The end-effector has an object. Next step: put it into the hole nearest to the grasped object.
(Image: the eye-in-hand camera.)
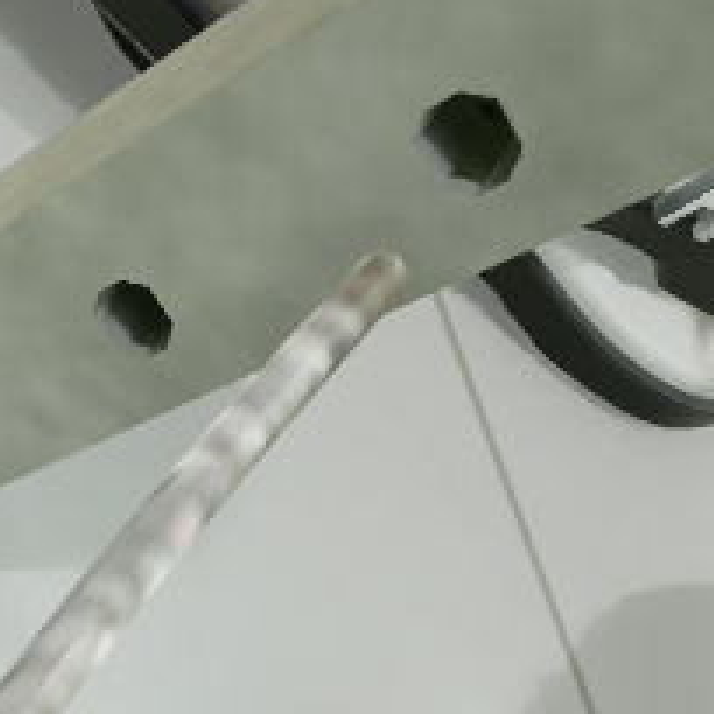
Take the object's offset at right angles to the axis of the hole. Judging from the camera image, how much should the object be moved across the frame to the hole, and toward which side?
0.6 mm toward the right
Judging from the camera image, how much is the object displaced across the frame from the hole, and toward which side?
0.6 mm toward the left
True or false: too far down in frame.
True
